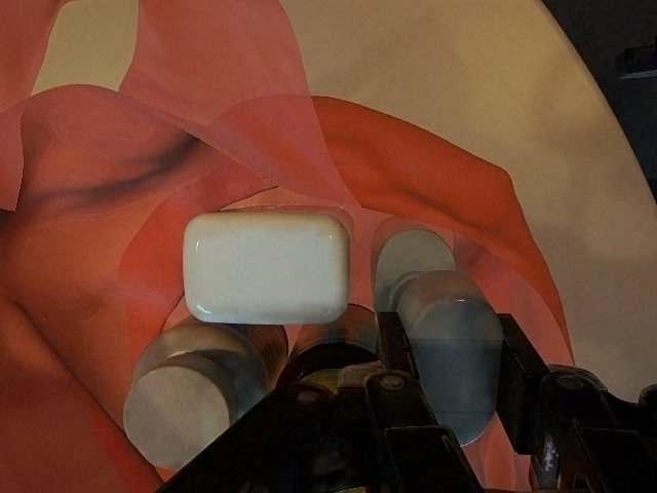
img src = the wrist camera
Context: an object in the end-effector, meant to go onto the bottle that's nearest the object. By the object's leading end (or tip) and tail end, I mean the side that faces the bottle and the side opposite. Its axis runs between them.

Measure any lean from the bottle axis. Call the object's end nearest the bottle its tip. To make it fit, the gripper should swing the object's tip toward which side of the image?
Right

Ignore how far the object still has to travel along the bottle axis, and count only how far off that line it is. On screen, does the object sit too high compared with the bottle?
No

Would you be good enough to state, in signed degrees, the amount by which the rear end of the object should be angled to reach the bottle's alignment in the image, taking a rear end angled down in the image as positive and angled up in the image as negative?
-11°

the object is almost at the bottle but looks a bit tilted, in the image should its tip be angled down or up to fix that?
its tip should be angled down.

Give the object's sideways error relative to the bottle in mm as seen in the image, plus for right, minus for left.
+5 mm
